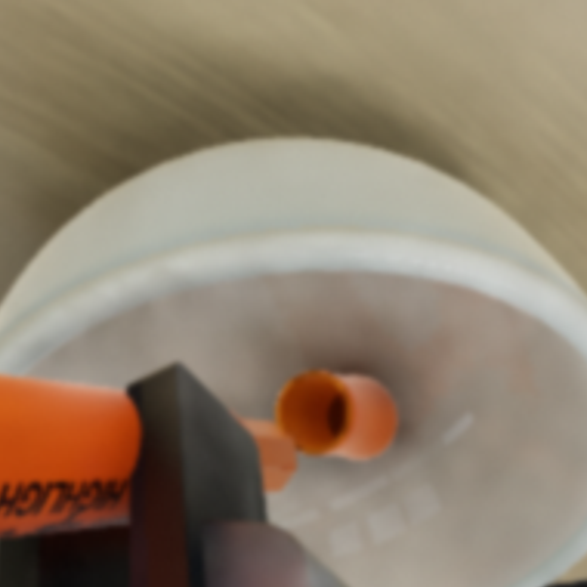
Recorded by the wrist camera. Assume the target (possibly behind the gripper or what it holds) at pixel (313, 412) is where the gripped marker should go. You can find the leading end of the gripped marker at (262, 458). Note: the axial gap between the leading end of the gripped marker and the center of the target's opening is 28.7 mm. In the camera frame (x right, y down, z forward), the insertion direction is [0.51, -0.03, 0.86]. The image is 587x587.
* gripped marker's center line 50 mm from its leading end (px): (130, 457)
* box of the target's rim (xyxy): [280, 376, 347, 448]
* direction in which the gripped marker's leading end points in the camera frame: [0.45, -0.03, 0.89]
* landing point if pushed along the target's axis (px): (322, 458)
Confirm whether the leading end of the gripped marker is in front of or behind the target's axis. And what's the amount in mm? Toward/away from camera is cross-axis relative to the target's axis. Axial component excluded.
in front, 2.7 mm
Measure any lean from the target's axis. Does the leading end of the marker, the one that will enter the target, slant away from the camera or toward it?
away
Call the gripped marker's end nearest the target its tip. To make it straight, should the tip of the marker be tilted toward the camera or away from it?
The tip should be tilted 4° toward the camera.
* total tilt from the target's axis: 4°
